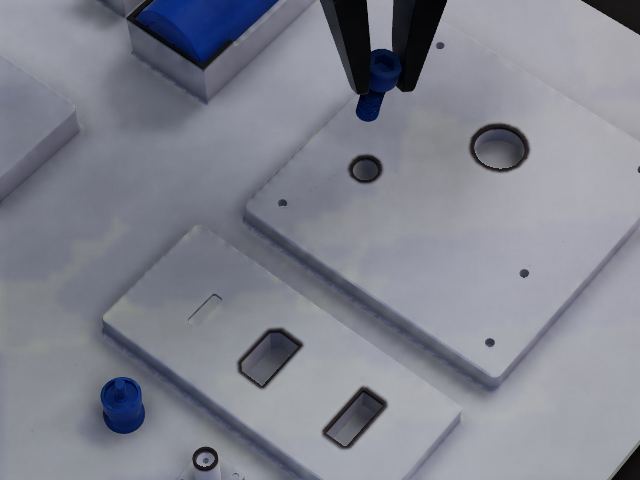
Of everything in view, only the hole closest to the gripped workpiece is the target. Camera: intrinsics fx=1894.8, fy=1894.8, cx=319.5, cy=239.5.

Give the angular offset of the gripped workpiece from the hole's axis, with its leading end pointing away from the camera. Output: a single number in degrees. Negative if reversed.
-1
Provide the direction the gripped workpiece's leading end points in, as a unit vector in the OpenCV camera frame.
[-0.18, 0.54, 0.82]
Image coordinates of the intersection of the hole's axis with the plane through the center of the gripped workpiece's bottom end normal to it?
(366, 117)
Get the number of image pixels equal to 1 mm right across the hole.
2.8
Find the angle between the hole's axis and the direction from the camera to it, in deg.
35
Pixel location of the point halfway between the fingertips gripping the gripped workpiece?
(384, 90)
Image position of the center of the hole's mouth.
(365, 168)
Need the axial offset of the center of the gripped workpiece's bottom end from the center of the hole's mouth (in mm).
31
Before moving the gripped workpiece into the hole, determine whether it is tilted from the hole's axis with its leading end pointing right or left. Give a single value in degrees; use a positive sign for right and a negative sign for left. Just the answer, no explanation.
-11
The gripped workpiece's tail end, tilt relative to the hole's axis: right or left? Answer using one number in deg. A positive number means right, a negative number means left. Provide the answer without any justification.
11
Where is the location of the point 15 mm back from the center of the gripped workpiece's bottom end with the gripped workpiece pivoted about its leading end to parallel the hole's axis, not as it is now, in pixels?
(367, 86)
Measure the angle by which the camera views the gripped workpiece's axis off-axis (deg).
39
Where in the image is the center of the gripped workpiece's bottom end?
(366, 113)
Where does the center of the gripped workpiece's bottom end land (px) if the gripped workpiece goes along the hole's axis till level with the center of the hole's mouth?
(365, 165)
